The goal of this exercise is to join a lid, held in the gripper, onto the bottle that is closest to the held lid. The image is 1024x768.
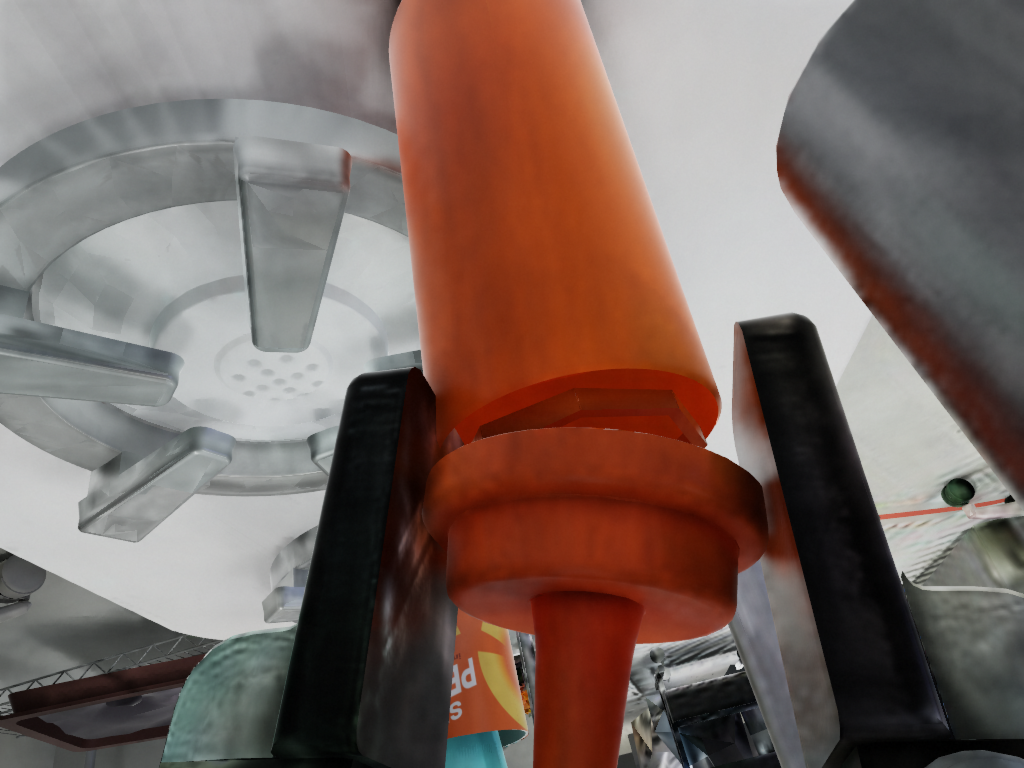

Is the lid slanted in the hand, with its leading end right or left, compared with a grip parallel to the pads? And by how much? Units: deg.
right, 4 degrees
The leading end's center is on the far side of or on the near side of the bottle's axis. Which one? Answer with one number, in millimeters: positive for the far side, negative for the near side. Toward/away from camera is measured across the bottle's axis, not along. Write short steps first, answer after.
Leading end at (591, 498), bottle at (584, 475)
Gap along the axis ≈ 5.7 mm
Pushed straight on, it lands at (577, 453)
Its miss has a component of 23.3 px to the near side
Scale that way ≈ 3.86 px/mm
Offset = 23.3 / 3.86 = 6.0 mm
=> -6.0
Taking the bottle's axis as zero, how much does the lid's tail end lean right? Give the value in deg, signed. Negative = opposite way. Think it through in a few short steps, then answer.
Leading end at (591, 498)
20 mm back along its center line: (589, 703)
If it were straight, that would be at (650, 697)
The difference has a component of 60.1 px left
At about 11.02 px/mm, that's 60.1 / 11.02 = 5.5 mm
Its tail end leans asin(5.5 / 20) = 16° that way, so its leading end points right
=> -16
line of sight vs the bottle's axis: 65 degrees
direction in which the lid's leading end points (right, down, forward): [0.07, -0.84, 0.53]
